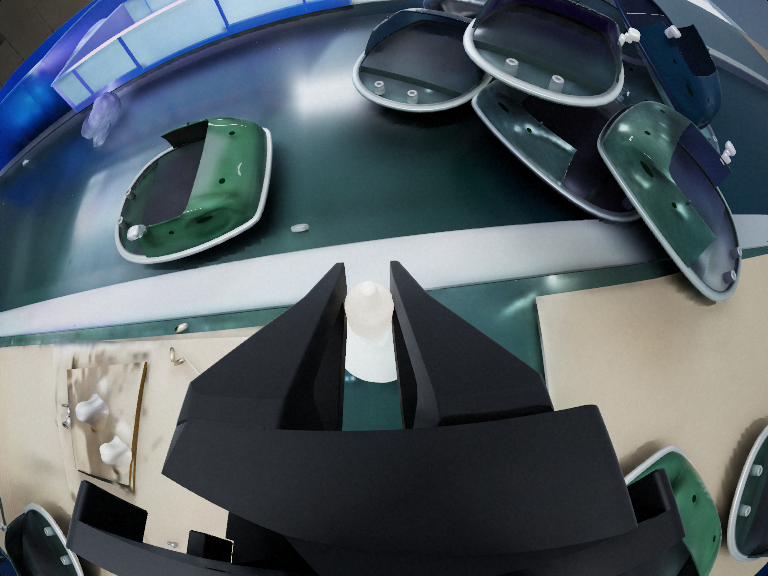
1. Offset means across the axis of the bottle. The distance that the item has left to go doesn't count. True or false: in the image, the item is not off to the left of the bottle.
True

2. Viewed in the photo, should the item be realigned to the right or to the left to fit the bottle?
Left

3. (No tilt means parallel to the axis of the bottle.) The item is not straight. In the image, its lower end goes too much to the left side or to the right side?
left

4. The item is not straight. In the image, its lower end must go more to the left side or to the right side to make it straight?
right

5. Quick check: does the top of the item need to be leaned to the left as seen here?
Yes.

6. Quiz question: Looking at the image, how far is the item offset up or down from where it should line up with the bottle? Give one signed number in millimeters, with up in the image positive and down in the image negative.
+1 mm

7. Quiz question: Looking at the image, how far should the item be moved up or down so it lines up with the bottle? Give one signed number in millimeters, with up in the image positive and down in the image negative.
-1 mm

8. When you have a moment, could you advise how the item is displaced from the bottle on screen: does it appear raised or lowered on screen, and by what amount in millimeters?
Raised, 1 mm
